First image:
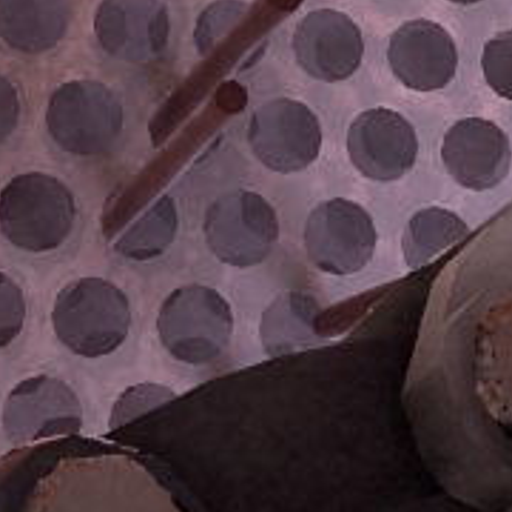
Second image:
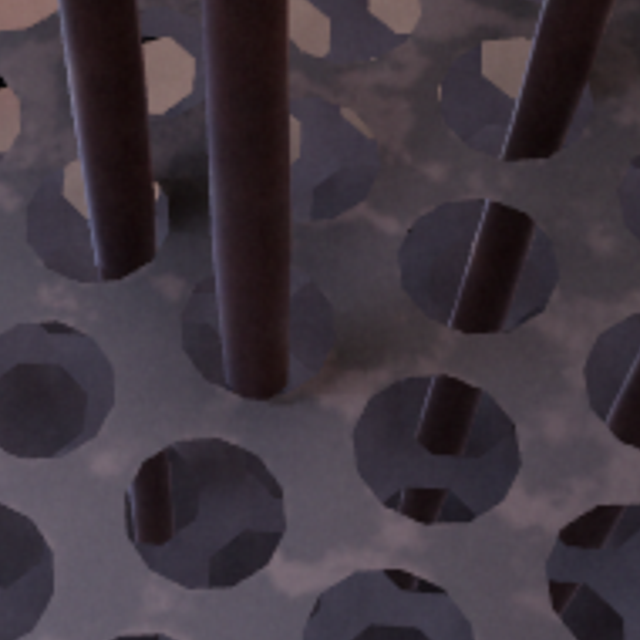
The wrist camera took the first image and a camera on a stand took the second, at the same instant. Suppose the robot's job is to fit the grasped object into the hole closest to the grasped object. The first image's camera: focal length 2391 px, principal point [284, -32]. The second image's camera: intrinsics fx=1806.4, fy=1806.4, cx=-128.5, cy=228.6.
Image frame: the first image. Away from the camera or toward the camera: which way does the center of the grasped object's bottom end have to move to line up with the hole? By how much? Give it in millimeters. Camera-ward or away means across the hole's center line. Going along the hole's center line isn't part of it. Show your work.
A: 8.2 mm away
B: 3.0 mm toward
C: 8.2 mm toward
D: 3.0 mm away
The first image: leading end at [327, 324], hole at [296, 331]
The second image: leading end at [256, 371], hole at [255, 327]
Let g be the gap along the axis, d the offset away from the first image's camera, and s the offset downward in the first image
s ≈ 0.5 mm
In the first image it looks 3.2 mm out along the axis: 0.31 g + 0.95 d = 3.2
In the second image it looks -2.2 mm out along the axis: 0.45 g - 0.88 d - 0.13 s = -2.2
Solving: g = 1.1 mm, d = 3.0 mm
So: B

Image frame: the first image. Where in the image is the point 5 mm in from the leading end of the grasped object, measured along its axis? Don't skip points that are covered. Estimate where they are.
[344, 318]

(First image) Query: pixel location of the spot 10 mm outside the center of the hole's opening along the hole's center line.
[326, 320]

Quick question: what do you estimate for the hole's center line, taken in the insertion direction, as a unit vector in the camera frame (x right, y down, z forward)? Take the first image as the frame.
[-0.29, 0.26, 0.92]

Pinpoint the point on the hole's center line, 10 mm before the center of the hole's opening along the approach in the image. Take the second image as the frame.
[253, 233]

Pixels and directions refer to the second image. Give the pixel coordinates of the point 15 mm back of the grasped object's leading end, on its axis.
[254, 234]

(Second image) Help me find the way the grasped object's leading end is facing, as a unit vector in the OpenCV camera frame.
[0.19, 0.47, 0.86]

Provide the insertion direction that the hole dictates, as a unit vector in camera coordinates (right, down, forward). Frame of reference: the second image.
[0.19, 0.50, 0.85]

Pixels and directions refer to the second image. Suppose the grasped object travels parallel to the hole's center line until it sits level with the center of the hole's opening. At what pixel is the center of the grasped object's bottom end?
[257, 380]

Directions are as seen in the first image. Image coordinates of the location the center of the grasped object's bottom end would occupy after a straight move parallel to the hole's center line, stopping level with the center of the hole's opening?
[324, 326]
